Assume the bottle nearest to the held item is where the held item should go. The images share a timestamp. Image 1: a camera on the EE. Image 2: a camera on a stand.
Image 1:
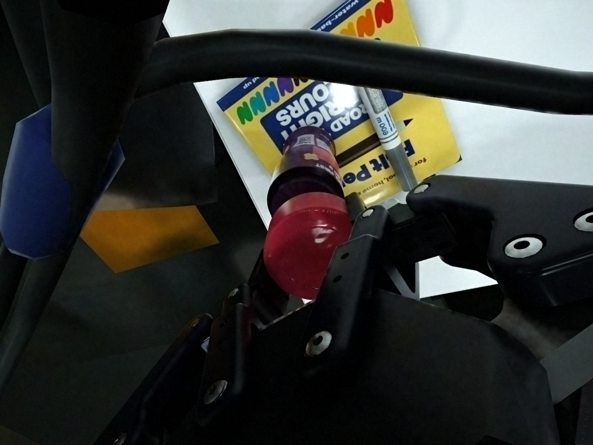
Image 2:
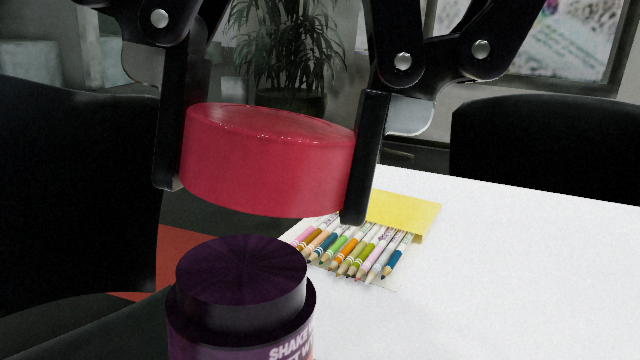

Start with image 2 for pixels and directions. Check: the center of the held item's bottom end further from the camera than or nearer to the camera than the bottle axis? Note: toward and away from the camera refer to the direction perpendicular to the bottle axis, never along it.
nearer

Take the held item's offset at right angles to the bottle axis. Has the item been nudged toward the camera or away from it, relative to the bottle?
Toward it

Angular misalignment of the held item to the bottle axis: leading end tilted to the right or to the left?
left

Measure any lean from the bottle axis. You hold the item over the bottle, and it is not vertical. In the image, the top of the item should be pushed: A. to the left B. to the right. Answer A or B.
A

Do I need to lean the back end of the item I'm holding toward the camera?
Yes.

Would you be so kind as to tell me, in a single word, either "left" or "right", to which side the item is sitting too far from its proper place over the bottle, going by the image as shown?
right
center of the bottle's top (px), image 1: (304, 212)
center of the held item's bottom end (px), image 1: (315, 237)
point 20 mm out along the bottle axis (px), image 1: (303, 231)
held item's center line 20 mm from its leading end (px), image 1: (317, 258)
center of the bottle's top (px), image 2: (242, 265)
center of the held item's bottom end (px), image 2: (265, 185)
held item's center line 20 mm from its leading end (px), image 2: (276, 119)
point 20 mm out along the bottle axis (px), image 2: (242, 209)
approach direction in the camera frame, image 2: [-0.06, 0.93, 0.36]
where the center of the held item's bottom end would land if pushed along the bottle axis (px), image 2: (264, 269)
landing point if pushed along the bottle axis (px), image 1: (316, 208)

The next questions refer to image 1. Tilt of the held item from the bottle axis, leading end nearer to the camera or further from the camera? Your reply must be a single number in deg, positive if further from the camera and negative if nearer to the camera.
8.7

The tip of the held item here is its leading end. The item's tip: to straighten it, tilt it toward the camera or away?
Toward, by 8.7°.

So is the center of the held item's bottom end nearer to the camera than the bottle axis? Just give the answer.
yes

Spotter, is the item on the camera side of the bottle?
Yes
